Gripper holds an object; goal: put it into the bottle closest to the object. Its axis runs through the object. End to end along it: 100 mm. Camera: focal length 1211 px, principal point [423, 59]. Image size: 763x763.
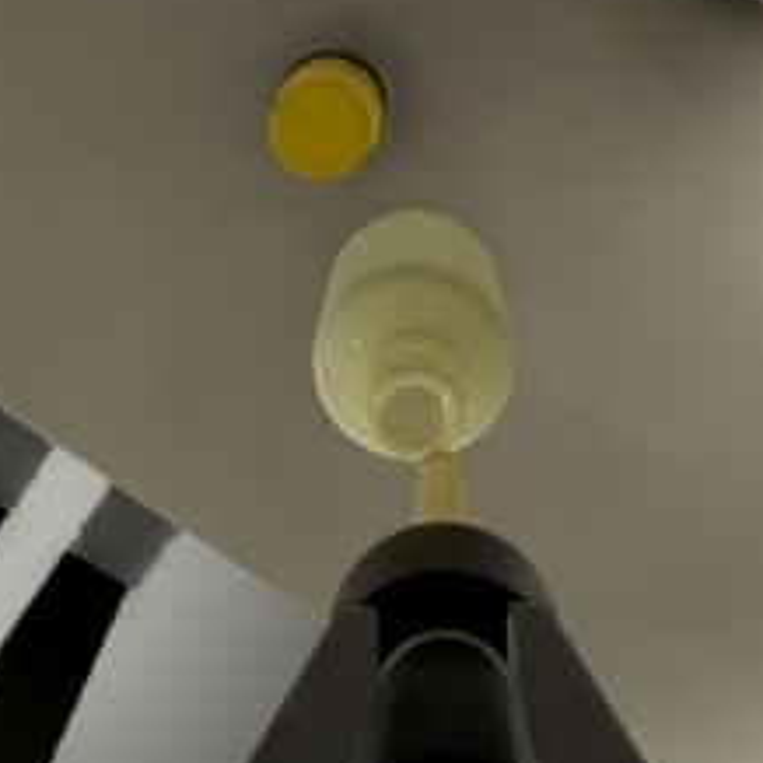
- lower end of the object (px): [440, 462]
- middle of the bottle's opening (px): [415, 416]
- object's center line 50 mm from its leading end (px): [442, 593]
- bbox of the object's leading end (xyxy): [421, 444, 458, 481]
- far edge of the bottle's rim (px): [415, 447]
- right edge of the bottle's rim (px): [447, 415]
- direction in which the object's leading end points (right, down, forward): [0.01, 0.05, 1.00]
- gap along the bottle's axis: 28 mm
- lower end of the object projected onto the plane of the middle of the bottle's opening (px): [436, 392]
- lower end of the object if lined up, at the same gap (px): [415, 490]

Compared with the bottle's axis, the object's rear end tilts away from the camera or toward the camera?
toward

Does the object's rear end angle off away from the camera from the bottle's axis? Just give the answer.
no

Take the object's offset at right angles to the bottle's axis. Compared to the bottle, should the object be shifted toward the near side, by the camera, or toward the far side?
Toward the far side, 4 mm.

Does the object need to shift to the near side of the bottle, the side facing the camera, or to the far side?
far

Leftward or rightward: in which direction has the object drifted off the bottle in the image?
Rightward

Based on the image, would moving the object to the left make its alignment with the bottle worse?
No
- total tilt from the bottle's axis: 8.6 degrees
